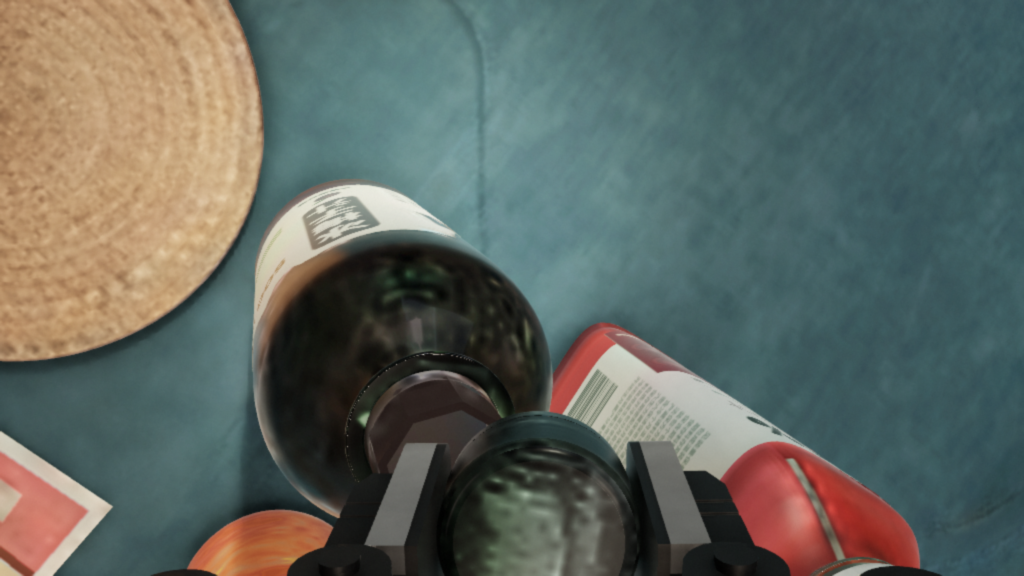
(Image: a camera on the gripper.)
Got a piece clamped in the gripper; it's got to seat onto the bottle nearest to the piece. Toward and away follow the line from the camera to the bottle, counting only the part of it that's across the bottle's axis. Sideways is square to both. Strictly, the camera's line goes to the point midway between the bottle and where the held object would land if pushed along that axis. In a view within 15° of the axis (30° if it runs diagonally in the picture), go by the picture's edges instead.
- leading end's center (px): (538, 500)
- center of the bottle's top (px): (450, 470)
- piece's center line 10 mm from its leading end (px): (538, 522)
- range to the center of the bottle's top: 16.2 cm
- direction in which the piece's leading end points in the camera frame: [0.02, -0.11, 0.99]
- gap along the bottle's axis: 11.2 mm
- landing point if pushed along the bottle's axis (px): (520, 473)
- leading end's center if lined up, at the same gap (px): (463, 497)
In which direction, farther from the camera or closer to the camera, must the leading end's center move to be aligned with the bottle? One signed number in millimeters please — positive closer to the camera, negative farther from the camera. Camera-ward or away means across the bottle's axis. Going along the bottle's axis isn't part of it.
+7.2
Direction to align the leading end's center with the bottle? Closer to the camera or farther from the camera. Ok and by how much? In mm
7.2 mm closer
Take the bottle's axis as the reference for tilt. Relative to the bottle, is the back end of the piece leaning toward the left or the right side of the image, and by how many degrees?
Toward the left side, 11 degrees
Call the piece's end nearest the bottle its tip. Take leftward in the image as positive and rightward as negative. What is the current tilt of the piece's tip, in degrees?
-11°
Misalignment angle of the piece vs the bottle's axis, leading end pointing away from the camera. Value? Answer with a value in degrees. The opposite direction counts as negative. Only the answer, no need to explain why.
+12
